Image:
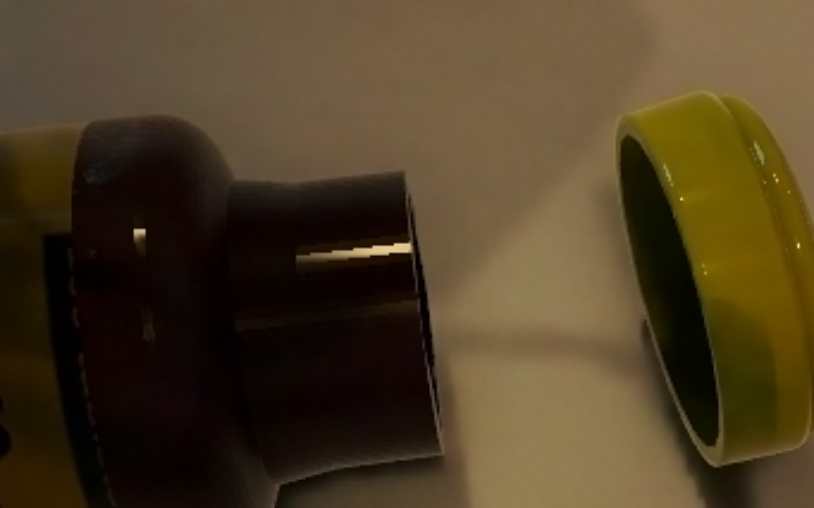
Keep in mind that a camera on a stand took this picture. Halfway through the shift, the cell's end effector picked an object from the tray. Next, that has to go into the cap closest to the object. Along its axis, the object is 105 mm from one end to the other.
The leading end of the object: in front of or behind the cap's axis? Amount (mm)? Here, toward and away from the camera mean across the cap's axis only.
4.9 mm behind
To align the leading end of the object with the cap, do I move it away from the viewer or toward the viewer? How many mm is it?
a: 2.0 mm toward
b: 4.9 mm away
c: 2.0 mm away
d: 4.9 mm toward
d
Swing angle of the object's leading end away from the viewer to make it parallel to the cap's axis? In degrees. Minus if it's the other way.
4
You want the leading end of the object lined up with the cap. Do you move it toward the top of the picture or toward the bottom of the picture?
Down
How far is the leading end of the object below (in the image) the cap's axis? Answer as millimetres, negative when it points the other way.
-4.8
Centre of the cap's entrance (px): [667, 292]
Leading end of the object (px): [424, 312]
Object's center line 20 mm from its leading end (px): [237, 335]
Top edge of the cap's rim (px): [624, 135]
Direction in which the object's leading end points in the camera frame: [0.98, -0.13, 0.13]
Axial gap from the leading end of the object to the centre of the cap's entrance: 25.6 mm
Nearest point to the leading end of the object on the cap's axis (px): [438, 354]
